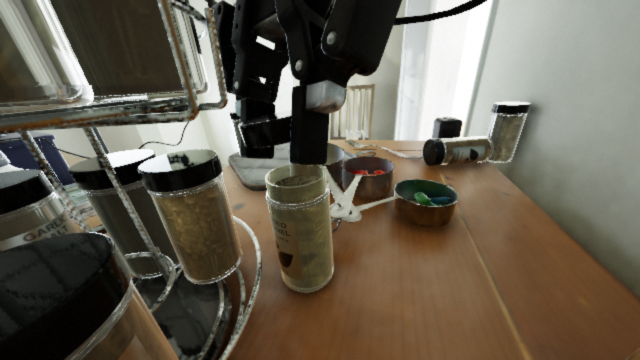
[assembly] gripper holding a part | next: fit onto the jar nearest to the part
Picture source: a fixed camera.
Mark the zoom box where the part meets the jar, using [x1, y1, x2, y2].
[230, 80, 370, 220]
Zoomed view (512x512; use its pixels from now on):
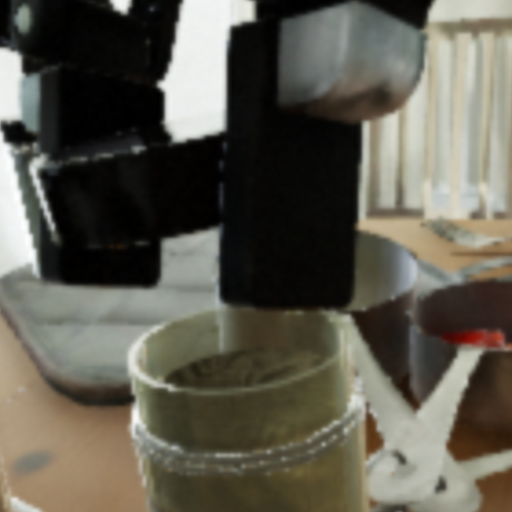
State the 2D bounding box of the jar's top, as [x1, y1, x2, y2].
[128, 302, 350, 393]
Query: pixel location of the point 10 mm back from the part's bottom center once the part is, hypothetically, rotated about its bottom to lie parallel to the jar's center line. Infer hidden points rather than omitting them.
(182, 143)
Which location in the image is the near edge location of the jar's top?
(249, 391)
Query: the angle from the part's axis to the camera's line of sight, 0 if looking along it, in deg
80.3
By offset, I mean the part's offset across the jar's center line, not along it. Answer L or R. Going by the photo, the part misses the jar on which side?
L
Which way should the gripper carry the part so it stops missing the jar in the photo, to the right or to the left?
It should carry it to the right.
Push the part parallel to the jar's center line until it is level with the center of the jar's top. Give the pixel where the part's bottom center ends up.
(212, 347)
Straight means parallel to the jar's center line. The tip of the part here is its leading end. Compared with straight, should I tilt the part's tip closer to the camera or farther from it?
Farther from the camera.
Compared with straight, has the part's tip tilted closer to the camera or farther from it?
Closer to the camera.
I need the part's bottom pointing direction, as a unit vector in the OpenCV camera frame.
[0.19, 0.90, 0.39]
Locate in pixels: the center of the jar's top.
(240, 342)
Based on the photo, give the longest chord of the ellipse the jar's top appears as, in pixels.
224
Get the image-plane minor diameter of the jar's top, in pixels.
87
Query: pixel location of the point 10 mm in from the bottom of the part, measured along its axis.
(175, 144)
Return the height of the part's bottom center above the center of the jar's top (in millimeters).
25.7
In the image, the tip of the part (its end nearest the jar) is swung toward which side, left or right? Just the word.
right
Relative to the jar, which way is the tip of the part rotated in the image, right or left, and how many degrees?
Right, 6.6 degrees
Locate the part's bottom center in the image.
(191, 205)
